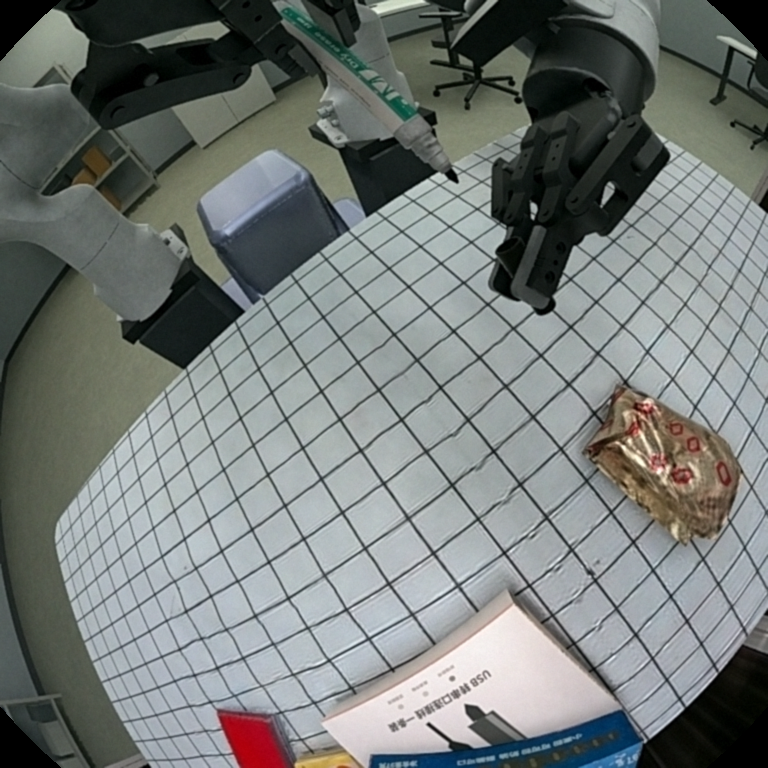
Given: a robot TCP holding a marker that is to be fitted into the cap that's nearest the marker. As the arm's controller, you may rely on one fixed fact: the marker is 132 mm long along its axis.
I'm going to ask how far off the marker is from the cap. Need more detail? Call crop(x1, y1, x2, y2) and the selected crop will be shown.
crop(330, 110, 530, 310)
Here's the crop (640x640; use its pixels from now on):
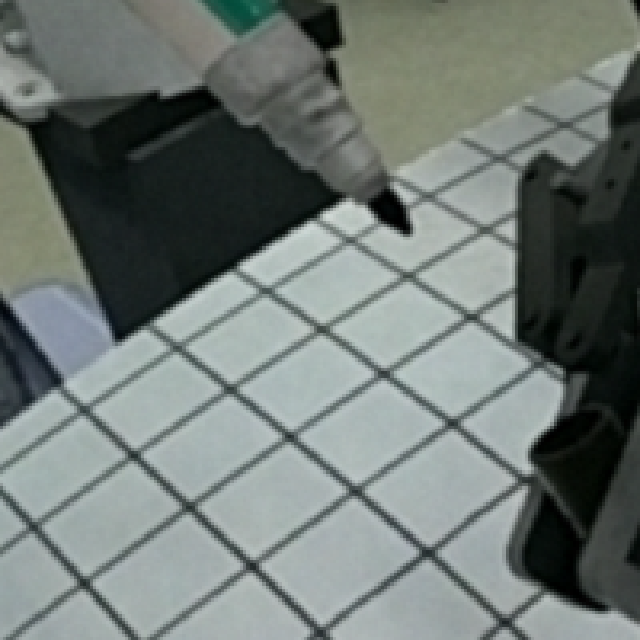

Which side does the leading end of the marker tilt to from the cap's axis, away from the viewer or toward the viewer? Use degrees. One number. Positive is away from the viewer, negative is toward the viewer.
-2

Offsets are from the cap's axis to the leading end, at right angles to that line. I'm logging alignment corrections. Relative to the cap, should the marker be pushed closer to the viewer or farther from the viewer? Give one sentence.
It should be pushed farther from the viewer.

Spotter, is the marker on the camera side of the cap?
Yes

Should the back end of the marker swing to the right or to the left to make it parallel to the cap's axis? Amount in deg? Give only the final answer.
1° right
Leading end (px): (410, 235)
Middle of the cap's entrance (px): (567, 432)
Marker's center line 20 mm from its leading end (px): (321, 131)
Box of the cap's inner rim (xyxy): [533, 408, 601, 456]
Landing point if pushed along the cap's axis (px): (561, 443)
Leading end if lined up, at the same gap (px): (419, 226)
